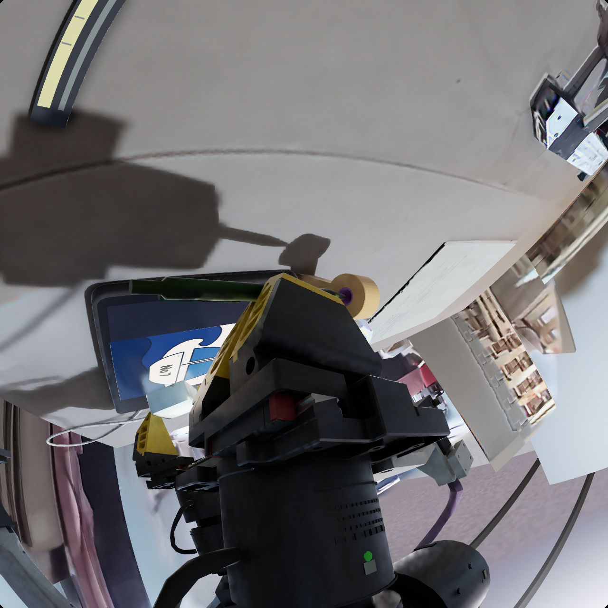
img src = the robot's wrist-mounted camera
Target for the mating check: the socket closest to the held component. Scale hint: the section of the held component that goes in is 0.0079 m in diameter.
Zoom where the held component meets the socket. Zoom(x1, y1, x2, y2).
zoom(300, 260, 400, 360)
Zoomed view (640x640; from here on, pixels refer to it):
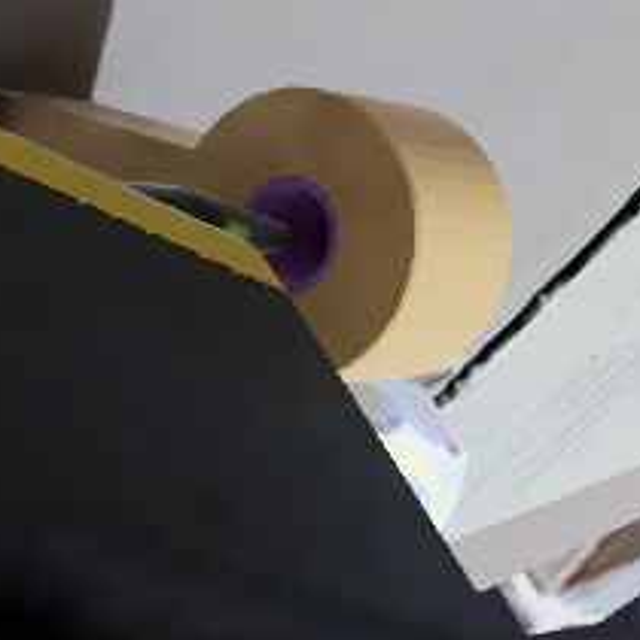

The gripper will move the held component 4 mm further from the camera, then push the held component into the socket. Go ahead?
Yes. It's already straight, so go ahead.
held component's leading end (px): (284, 237)
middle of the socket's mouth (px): (287, 235)
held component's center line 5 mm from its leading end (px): (259, 235)
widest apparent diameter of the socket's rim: 100 px
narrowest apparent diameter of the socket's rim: 83 px
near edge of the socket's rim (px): (330, 237)
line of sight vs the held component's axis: 34 degrees
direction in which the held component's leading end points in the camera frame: [0.67, 0.01, 0.74]
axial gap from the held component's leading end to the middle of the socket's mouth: 6 mm
